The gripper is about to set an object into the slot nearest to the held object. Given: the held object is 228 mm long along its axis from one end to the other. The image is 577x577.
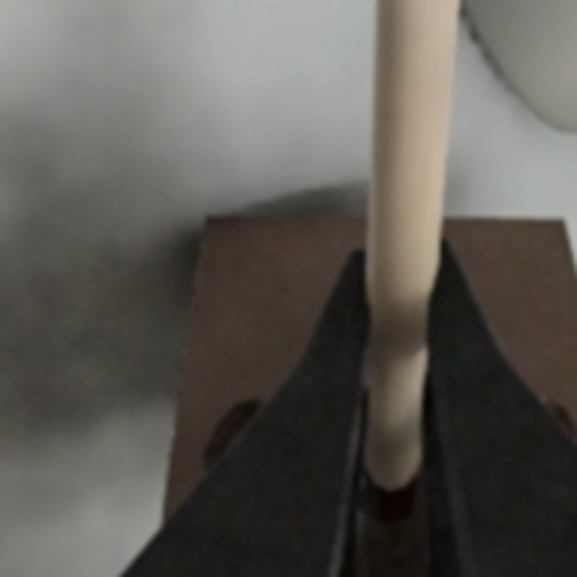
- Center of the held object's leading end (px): x=393, y=451
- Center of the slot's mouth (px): x=394, y=458
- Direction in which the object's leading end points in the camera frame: [-0.08, 0.73, 0.68]
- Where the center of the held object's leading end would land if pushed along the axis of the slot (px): x=393, y=457

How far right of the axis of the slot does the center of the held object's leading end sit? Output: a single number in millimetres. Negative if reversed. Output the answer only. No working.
-0.2

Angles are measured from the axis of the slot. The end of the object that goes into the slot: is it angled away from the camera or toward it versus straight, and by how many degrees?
Away from the camera, 7°

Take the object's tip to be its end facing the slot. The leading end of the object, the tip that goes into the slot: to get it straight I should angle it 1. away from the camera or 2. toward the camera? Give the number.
2

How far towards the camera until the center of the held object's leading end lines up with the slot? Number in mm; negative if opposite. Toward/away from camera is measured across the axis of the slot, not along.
0.2
